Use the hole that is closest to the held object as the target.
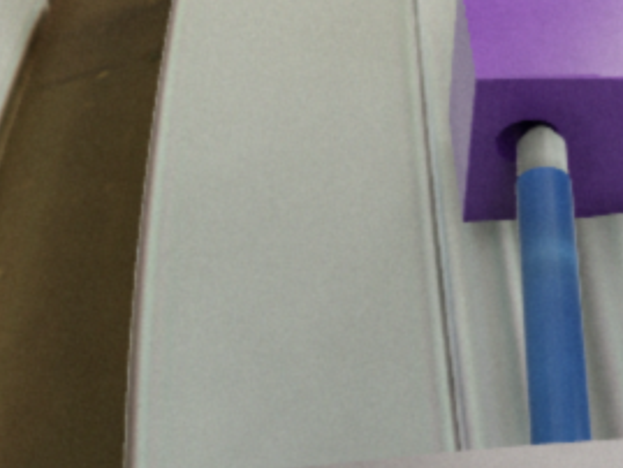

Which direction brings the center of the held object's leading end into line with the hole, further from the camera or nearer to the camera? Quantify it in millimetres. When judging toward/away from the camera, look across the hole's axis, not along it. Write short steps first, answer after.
Leading end at [540, 134], hole at [528, 141]
Gap along the axis ≈ 2.5 mm
Pushed straight in, it lands at [538, 125]
Its miss has a component of 14.5 px nearer to the camera
Scale that way ≈ 3.46 px/mm
Offset = 14.5 / 3.46 = 4.2 mm
Answer: 4.2 mm further
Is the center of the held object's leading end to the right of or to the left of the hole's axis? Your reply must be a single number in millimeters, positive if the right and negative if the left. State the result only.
2.5
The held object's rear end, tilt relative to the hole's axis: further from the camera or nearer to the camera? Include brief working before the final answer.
Leading end at [540, 134]
50 mm back along its center line: [556, 363]
If it were straight, that would be at [582, 351]
The difference has a component of 8.6 px further from the camera
At about 3.03 px/mm, that's 8.6 / 3.03 = 2.8 mm
Its rear end leans asin(2.8 / 50) = 3° that way, so its leading end points nearer to the camera
Answer: Further
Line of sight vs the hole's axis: 47°
